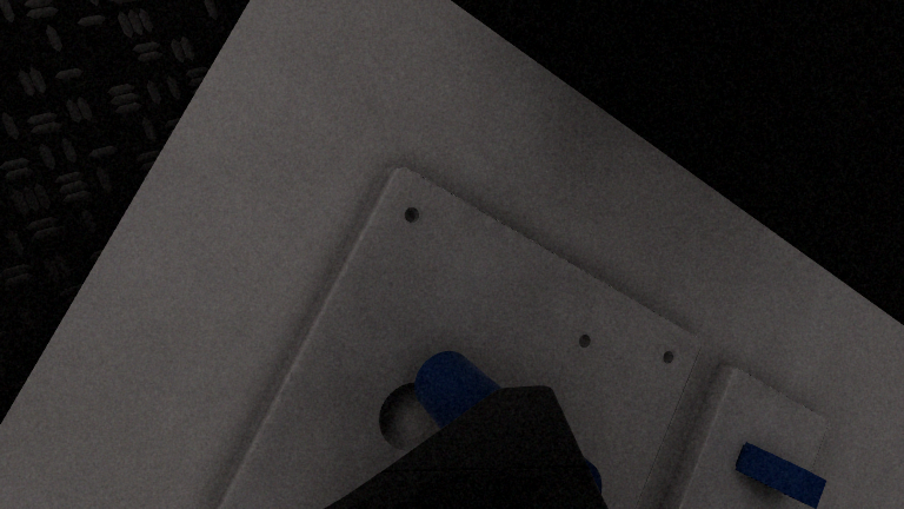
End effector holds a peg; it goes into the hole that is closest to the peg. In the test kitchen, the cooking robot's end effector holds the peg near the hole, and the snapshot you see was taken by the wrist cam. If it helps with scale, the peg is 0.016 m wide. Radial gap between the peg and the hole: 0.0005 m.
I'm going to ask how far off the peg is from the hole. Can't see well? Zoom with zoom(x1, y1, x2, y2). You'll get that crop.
zoom(340, 270, 550, 480)
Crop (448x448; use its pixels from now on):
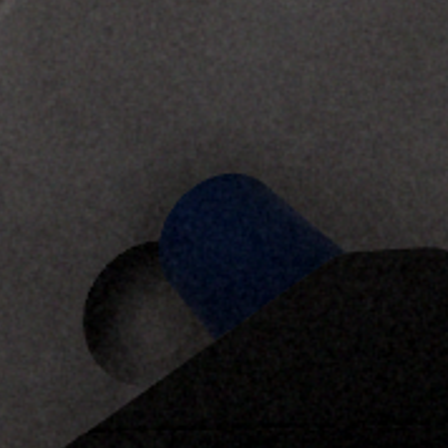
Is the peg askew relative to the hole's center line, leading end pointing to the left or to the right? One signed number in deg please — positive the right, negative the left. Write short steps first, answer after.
Leading end at (220, 236)
10 mm back along its center line: (258, 274)
If it were straight, that would be at (248, 259)
The difference has a component of 10.3 px to the right
At about 8.69 px/mm, that's 10.3 / 8.69 = 1.2 mm
Its tail end leans asin(1.2 / 10) = 7° that way, so its leading end points to the left
Answer: -7
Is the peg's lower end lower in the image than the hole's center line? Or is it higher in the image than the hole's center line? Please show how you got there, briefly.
Leading end at (220, 236), hole at (156, 314)
Gap along the axis ≈ 3.5 mm
Pushed straight in, it lands at (211, 228)
Its miss has a component of 79.9 px toward the top of the picture
Scale that way ≈ 8.31 px/mm
Offset = 79.9 / 8.31 = 9.6 mm
Answer: higher
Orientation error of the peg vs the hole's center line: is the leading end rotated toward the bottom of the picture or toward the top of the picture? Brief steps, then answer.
Leading end at (220, 236)
10 mm back along its center line: (258, 274)
If it were straight, that would be at (248, 259)
The difference has a component of 16.6 px toward the bottom of the picture
At about 9.12 px/mm, that's 16.6 / 9.12 = 1.8 mm
Its tail end leans asin(1.8 / 10) = 10° that way, so its leading end points toward the top of the picture
Answer: up
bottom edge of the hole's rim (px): (156, 386)
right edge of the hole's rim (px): (225, 306)
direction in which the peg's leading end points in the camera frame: [-0.43, -0.20, 0.88]
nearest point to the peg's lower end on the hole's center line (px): (164, 324)
